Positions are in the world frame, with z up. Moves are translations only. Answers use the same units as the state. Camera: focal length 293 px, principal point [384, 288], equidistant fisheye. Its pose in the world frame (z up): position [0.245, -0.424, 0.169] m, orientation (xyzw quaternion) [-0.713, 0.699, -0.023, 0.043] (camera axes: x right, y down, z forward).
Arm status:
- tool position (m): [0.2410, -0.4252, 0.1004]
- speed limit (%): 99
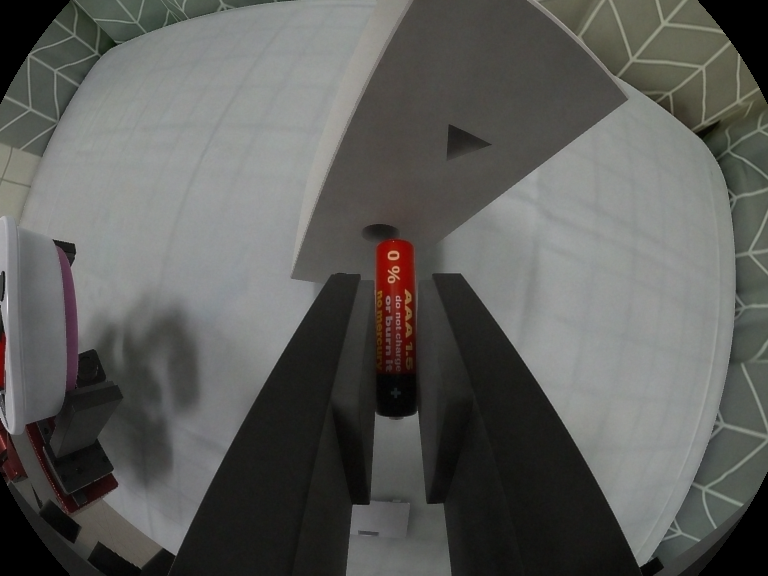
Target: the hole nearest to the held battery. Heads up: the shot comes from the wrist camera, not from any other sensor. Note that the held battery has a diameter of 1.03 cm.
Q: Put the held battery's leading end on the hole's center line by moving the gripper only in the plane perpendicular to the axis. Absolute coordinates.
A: [0.2410, -0.4212, 0.1004]

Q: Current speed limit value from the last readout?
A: 99%
